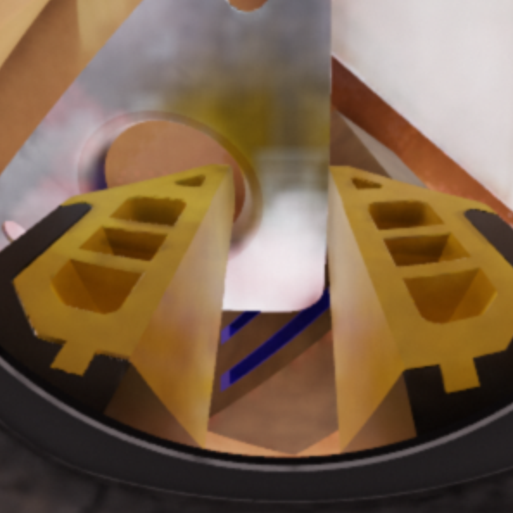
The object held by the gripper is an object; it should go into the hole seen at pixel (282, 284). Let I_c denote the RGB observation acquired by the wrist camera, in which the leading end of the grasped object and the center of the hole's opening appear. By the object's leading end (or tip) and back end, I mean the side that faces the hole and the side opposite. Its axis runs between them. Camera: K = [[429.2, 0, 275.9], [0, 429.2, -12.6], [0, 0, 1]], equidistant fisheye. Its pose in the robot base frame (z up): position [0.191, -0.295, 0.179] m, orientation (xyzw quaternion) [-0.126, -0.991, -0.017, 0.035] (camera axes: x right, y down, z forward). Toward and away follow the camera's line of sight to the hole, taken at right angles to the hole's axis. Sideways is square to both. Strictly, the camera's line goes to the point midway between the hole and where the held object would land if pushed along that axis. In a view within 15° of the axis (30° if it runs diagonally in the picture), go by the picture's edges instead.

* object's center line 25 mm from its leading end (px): [239, 254]
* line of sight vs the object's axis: 56.7°
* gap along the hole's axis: 2.6 mm
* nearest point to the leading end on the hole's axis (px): [275, 281]
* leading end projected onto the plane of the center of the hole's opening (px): [319, 306]
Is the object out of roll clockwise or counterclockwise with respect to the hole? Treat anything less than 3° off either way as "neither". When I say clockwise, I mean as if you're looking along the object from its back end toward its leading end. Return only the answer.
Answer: clockwise
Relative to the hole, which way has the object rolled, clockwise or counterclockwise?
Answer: clockwise
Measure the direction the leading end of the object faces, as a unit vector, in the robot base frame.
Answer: [-0.52, 0.85, 0.03]
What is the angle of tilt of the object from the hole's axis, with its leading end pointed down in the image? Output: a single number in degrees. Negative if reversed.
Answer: 5.3
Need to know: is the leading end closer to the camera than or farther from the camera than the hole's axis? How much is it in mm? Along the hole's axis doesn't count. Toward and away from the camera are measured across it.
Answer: 24.8 mm closer
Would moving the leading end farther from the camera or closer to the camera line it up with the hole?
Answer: farther
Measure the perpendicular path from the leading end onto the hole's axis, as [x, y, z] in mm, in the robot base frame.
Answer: [10.0, 7.5, -21.5]
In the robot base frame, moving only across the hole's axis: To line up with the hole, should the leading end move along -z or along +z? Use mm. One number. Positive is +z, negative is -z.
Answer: -21.5
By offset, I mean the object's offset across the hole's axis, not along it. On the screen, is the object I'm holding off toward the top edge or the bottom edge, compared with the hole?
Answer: bottom
